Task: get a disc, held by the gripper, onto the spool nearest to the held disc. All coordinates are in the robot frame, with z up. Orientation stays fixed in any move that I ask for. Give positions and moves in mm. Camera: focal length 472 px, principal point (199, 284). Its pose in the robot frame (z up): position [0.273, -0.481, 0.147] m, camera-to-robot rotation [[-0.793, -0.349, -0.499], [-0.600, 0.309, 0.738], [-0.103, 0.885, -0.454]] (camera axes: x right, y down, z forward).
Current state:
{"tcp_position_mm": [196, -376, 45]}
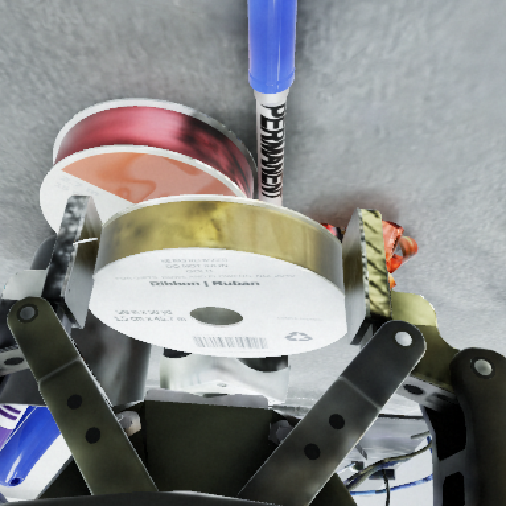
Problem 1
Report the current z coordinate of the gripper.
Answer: 45 mm
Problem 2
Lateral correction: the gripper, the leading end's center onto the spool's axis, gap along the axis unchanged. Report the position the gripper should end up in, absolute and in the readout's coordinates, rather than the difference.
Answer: [213, -342, 45]
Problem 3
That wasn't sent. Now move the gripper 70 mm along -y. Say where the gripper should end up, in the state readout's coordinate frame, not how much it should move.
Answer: [196, -446, 45]
